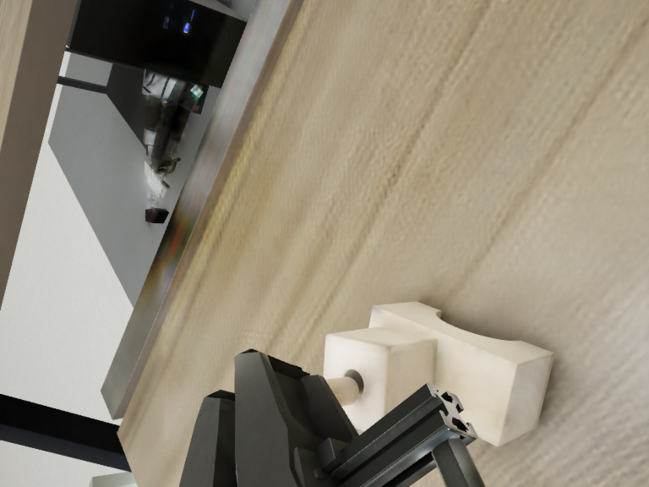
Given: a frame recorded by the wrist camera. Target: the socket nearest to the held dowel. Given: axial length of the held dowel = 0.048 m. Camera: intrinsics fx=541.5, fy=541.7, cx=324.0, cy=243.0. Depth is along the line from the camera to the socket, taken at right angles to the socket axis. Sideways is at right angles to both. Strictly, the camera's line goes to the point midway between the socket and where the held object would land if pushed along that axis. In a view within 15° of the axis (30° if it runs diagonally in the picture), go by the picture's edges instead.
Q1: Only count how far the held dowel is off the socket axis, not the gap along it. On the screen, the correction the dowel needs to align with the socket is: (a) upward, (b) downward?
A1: (a) upward

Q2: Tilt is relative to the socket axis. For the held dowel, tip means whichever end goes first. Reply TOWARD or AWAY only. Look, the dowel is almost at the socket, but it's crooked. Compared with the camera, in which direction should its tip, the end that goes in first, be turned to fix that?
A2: TOWARD
